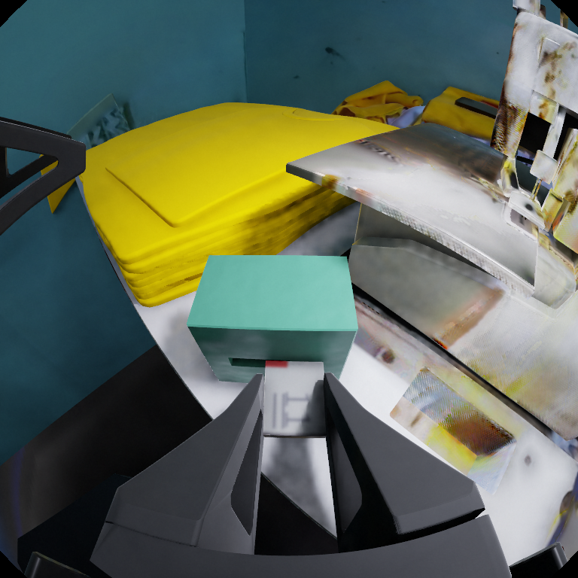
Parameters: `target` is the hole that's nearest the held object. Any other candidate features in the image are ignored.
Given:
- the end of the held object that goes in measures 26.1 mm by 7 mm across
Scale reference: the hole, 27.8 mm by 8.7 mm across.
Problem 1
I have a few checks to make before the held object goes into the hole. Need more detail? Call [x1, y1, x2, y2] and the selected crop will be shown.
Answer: [150, 320, 400, 570]
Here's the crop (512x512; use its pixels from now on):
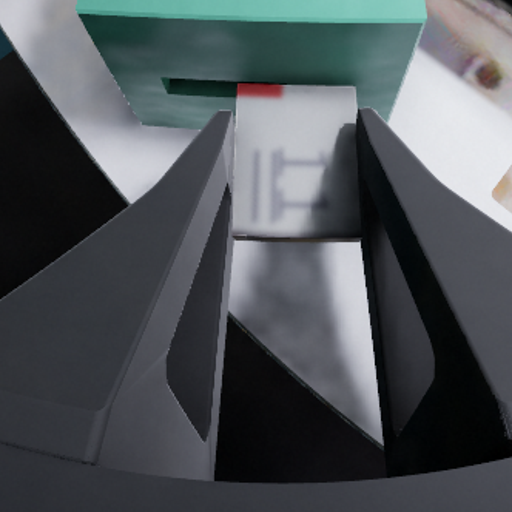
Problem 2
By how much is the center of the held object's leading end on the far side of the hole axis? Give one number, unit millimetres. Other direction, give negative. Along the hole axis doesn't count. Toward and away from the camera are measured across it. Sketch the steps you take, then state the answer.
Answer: Leading end at [296, 90], hole at [224, 89]
Gap along the axis ≈ 0.5 mm
Pushed straight in, it lands at [296, 88]
Its miss has a component of 5.4 px closer to the camera
Scale that way ≈ 1.94 px/mm
Offset = 5.4 / 1.94 = 2.8 mm
=> -2.8
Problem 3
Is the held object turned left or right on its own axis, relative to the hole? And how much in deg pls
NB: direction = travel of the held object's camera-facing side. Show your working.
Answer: Across its leading end, its midline runs from [238, 88] to [354, 91]
Matched to the hole, that would run from [238, 88] to [354, 90]
So it's rolled about 1° right
=> 1° right
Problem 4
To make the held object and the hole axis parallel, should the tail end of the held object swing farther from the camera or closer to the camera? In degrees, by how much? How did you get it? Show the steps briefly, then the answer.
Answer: If it were straight, the held object would be seen about 64° from end-on
It's seen about 68° from end-on
Its tail end leans 68 - 64 = 4° farther from the camera, so its leading end points closer to the camera
=> 4° closer
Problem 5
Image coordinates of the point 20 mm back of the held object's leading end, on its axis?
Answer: [294, 179]
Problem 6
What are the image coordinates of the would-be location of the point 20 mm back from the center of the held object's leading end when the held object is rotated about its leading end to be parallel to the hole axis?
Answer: [293, 177]
